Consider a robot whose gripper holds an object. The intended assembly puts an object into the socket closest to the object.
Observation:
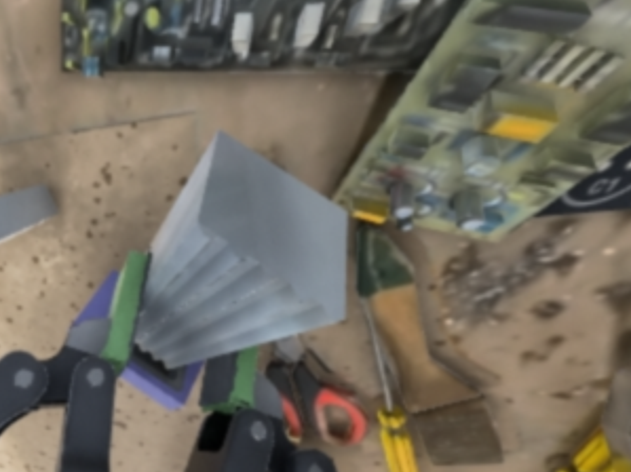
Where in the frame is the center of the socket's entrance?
(151, 335)

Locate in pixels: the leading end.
(148, 324)

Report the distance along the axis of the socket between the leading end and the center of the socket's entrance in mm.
Can't tell exactly from this far: about 0 to 17 mm. A closer look would help.

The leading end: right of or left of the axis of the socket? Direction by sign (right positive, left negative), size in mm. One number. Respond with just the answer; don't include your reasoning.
-3.6

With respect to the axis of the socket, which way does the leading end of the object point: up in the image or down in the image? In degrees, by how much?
6° up

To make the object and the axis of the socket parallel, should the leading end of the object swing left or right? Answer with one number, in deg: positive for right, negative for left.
-1
